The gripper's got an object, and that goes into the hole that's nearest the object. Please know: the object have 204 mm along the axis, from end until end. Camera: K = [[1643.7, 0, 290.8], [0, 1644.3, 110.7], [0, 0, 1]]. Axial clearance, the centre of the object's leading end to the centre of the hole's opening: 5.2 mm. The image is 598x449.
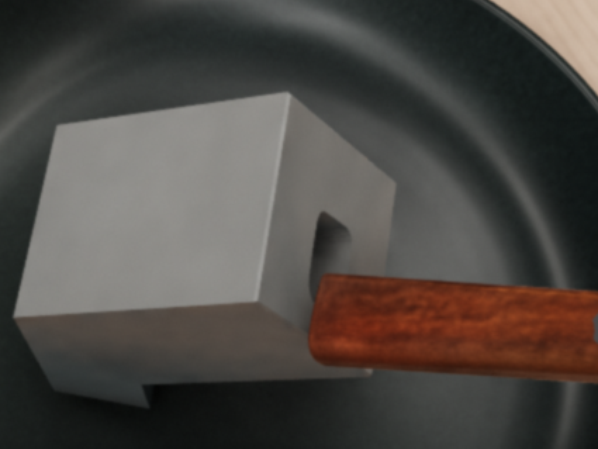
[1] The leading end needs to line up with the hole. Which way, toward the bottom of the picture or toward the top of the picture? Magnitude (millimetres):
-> Up, 10.6 mm
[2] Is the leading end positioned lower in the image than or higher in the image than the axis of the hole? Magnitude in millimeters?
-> Lower, 10.6 mm
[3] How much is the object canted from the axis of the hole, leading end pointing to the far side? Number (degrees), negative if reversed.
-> 3
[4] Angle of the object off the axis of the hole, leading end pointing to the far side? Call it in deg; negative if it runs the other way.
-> 3
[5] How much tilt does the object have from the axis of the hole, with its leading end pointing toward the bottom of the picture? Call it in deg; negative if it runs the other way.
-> -6
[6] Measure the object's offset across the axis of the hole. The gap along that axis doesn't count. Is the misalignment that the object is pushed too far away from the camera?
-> No
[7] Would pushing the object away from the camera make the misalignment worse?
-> No
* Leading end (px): (323, 320)
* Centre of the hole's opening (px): (330, 265)
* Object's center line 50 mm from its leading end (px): (560, 335)
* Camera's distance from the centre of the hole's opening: 33.1 cm
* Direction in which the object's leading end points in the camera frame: [-0.81, 0.02, 0.58]
